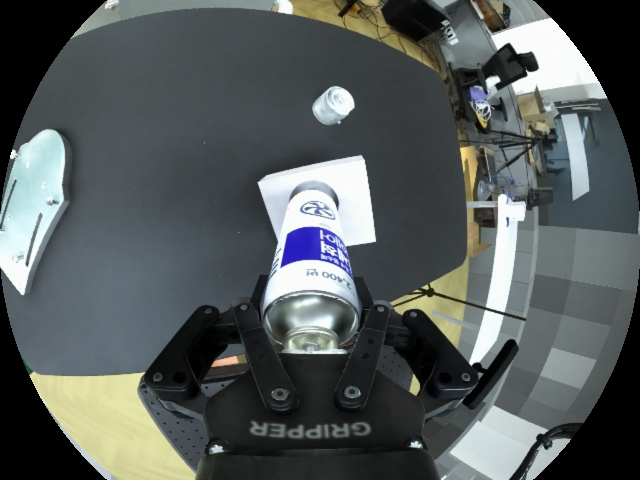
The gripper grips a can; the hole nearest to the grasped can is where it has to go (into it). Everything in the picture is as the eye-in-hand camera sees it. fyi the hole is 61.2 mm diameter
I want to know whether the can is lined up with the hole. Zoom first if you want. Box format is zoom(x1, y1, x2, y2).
zoom(180, 130, 410, 360)
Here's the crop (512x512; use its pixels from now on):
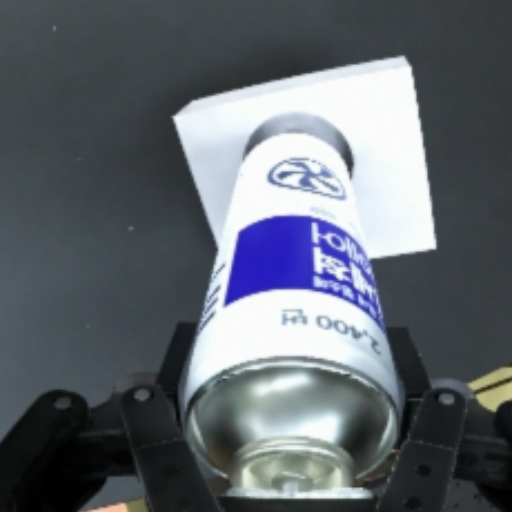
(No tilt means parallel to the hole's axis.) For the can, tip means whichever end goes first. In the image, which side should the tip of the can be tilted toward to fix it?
Right
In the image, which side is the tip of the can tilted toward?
Left
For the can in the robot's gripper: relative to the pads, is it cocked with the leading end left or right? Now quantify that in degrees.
0°
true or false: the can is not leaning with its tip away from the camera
false
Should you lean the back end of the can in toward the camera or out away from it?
away
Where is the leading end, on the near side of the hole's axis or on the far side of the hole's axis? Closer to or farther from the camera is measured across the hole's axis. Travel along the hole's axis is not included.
far side
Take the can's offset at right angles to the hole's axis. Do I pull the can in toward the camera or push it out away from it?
Pull it in toward the camera, 9 mm.
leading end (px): [293, 182]
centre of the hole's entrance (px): [297, 165]
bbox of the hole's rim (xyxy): [242, 112, 353, 215]
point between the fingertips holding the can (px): [292, 344]
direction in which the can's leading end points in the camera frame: [-0.03, -0.51, 0.86]
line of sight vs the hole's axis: 22°
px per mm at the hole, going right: 1.8
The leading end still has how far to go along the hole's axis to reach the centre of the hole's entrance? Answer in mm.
Can't tell exactly from this far: probably 0 to 14 mm. A closer look would settle it.
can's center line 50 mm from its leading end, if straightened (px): [281, 226]
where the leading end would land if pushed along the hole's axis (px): [294, 179]
